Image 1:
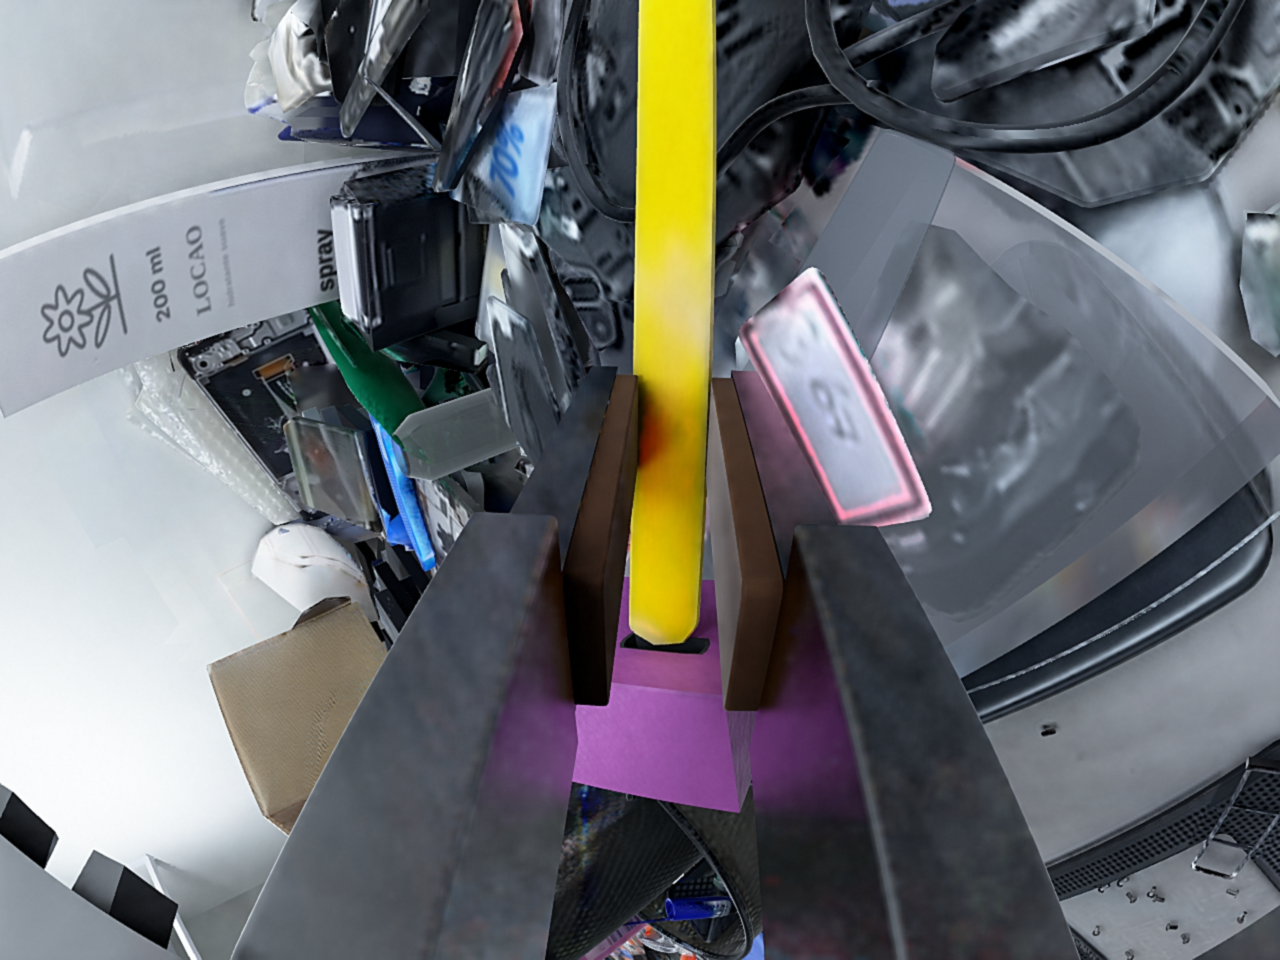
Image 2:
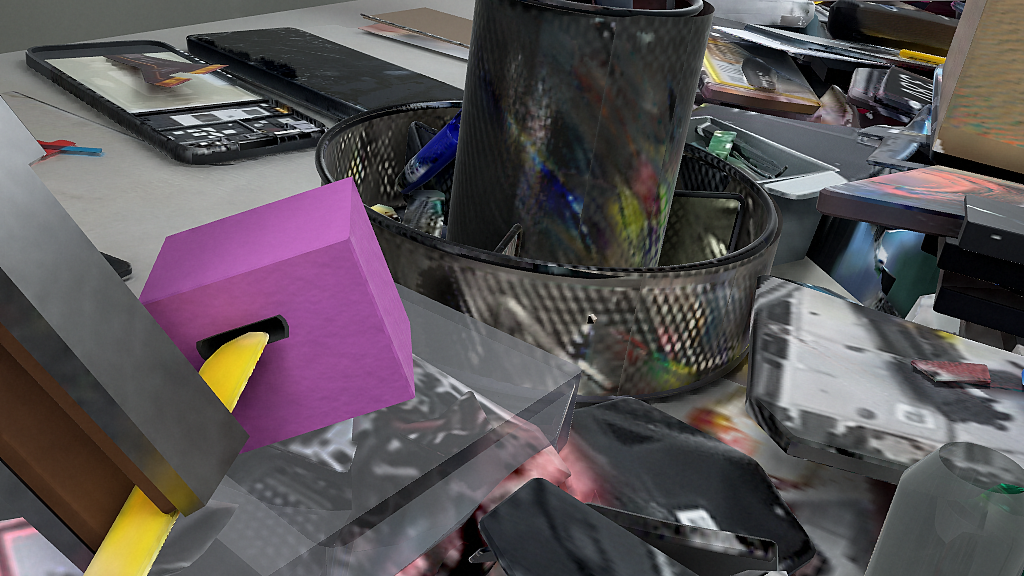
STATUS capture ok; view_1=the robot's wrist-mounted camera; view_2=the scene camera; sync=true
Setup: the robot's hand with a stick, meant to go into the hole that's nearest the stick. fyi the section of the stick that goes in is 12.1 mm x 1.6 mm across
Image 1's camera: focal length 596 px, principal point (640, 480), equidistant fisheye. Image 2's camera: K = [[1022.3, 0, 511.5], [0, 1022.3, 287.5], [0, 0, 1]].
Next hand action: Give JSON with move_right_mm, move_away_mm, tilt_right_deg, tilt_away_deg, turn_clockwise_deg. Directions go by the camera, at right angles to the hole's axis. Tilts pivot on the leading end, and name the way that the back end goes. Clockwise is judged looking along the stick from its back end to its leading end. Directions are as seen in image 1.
{"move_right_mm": 0.6, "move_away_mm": 0.0, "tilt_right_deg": -10, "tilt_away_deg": 5, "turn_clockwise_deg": 8}
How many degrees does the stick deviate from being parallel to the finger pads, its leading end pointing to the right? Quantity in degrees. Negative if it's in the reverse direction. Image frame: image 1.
0
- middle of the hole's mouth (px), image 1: (664, 643)
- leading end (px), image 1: (661, 645)
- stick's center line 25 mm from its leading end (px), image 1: (665, 518)
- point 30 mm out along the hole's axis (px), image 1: (632, 484)
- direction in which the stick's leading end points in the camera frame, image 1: [-0.01, 0.91, 0.40]
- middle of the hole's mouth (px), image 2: (243, 338)
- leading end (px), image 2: (245, 336)
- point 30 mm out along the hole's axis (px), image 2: (220, 437)
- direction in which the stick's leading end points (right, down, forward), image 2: [0.07, -0.50, 0.86]
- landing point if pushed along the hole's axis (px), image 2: (245, 336)
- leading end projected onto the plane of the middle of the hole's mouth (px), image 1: (660, 644)
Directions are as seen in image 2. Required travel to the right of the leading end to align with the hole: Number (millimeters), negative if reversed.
-0.3
